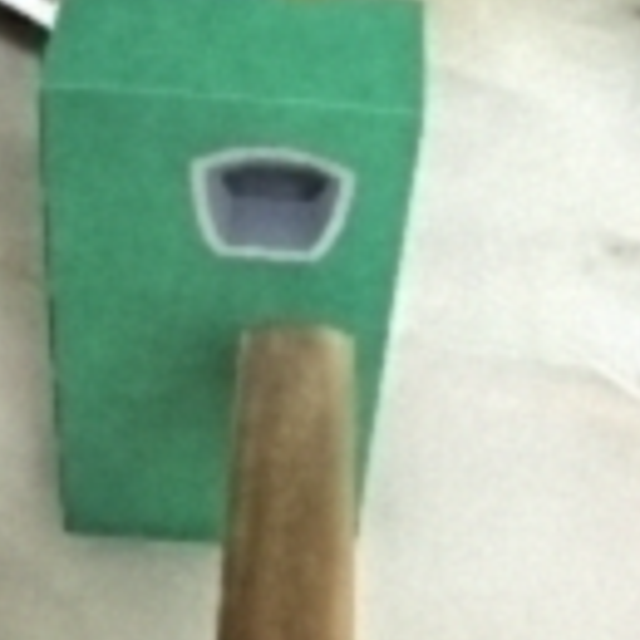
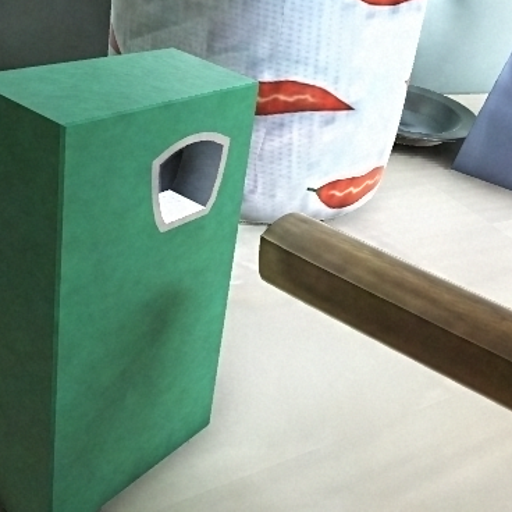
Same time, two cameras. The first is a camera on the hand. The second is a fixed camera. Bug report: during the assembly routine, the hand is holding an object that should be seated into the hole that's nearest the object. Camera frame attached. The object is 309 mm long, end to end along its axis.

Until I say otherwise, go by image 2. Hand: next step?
Shift the object 3.4 mm toward the top of the picture and 8.0 mm to the near side. Then push it straight in.
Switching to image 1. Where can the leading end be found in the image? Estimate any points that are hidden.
(296, 352)
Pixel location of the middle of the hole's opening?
(270, 204)
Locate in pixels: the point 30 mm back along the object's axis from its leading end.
(287, 540)
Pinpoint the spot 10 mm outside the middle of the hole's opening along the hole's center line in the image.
(265, 256)
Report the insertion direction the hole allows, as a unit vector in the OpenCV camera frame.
[0.00, -0.82, 0.58]
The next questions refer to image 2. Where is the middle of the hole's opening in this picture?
(190, 179)
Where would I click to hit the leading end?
(277, 242)
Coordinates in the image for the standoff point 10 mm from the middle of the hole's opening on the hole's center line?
(227, 198)
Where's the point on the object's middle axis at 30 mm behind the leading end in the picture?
(408, 308)
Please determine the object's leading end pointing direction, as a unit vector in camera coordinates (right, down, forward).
[-0.83, -0.36, 0.42]
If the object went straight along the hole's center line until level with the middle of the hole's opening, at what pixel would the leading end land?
(203, 204)
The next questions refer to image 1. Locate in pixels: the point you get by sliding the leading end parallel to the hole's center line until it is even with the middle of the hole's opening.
(303, 246)
